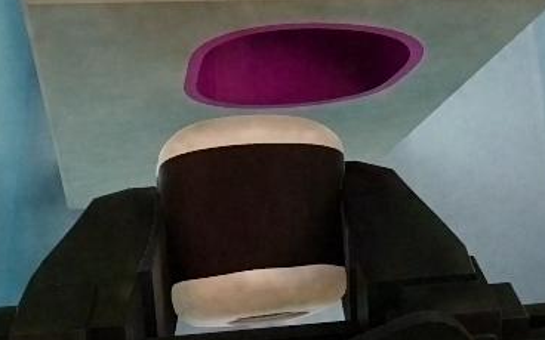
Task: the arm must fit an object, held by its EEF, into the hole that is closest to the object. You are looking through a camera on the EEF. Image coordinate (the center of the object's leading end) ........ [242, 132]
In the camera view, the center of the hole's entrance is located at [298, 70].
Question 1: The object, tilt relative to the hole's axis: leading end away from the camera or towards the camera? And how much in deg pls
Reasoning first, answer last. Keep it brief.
If it were straight, the object would be seen about 76° from end-on
It's seen about 76° from end-on
Its back end leans 76 - 76 = 0°
Answer: 0°
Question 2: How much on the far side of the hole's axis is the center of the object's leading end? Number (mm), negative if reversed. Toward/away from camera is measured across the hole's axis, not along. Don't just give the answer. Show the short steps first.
Leading end at [242, 132], hole at [298, 70]
Gap along the axis ≈ 8.3 mm
Pushed straight in, it lands at [239, 89]
Its miss has a component of 14.7 px away from the camera
Scale that way ≈ 1.58 px/mm
Offset = 14.7 / 1.58 = 9.3 mm
Answer: 9.3
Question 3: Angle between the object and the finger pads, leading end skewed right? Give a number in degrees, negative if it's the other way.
-1
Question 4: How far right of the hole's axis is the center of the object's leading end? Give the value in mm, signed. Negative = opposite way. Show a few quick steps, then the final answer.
Leading end at [242, 132], hole at [298, 70]
Gap along the axis ≈ 8.3 mm
Pushed straight in, it lands at [239, 89]
Its miss has a component of 60.5 px left
Scale that way ≈ 5.4 px/mm
Offset = 60.5 / 5.4 = 11.2 mm
Answer: -11.2
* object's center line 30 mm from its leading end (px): [256, 297]
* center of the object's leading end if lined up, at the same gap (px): [303, 114]
